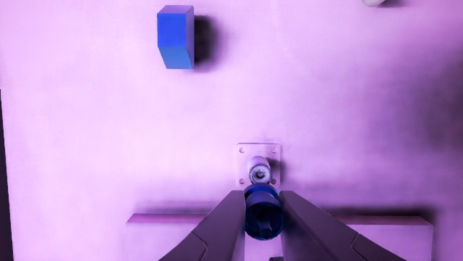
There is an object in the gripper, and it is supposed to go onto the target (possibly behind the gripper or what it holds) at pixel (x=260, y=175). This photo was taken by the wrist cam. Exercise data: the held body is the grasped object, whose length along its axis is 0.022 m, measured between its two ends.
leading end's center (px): [259, 200]
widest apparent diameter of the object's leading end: 40 px
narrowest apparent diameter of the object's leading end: 37 px
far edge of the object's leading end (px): [264, 219]
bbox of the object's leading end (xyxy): [239, 181, 280, 219]
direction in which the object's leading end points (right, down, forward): [0.00, -0.21, 0.98]
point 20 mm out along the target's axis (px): [265, 193]
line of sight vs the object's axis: 25 degrees
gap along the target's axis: 2.5 mm
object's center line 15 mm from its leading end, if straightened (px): [263, 217]
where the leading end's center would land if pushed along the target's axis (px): [259, 198]
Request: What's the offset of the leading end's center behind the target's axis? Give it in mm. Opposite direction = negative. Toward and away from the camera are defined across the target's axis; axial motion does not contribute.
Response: +7.8
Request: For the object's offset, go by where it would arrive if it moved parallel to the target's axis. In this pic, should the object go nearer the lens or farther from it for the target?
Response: Nearer
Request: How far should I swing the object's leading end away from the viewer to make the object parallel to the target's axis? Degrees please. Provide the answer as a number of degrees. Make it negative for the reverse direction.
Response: +6
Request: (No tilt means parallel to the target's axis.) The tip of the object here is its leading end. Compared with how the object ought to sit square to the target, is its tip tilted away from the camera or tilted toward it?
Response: Toward it
